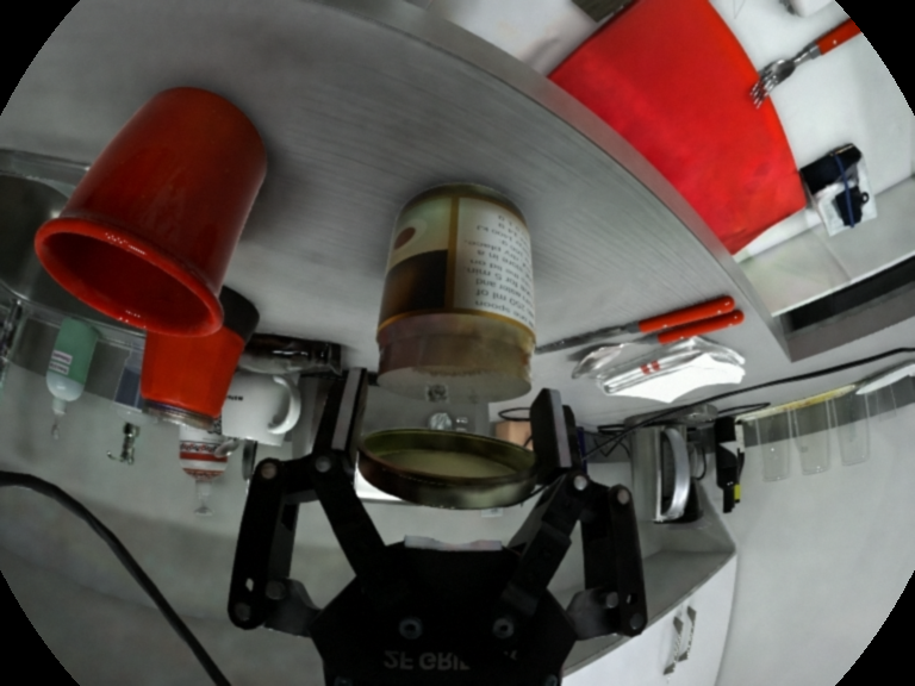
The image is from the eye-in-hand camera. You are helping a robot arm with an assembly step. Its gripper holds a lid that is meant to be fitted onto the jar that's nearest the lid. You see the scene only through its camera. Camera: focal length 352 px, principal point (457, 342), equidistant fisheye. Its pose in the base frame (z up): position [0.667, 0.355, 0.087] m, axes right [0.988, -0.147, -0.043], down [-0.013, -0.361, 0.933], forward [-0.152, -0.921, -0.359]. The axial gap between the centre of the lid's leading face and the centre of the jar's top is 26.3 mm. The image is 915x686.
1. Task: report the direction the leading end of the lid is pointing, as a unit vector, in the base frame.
[0.12, 0.30, -0.95]
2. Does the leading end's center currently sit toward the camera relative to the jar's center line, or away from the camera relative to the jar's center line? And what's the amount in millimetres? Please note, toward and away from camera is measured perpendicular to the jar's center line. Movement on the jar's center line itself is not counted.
Unclear from this view: somewhere between 12.0 mm toward and 2.0 mm toward. A closer look or another angle would help.
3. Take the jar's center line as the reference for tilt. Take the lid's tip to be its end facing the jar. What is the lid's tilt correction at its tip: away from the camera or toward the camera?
The tip needs 19° away from the camera.
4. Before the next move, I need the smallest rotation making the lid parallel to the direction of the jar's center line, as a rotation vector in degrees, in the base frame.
[-18, 7, 0]
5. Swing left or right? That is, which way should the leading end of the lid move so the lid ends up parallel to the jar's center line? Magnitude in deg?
4° left
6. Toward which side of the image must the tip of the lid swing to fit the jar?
Left
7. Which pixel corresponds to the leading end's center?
(449, 448)
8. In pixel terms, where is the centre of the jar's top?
(453, 388)
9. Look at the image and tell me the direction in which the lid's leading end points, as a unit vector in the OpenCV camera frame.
[0.11, -0.99, 0.04]
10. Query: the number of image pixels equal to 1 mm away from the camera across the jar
0.5
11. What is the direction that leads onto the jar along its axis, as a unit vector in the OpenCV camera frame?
[0.04, -0.93, 0.36]
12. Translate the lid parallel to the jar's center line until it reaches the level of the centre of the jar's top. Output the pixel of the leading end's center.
(452, 386)
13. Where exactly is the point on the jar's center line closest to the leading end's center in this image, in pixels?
(451, 448)
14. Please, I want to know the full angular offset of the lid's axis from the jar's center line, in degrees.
19
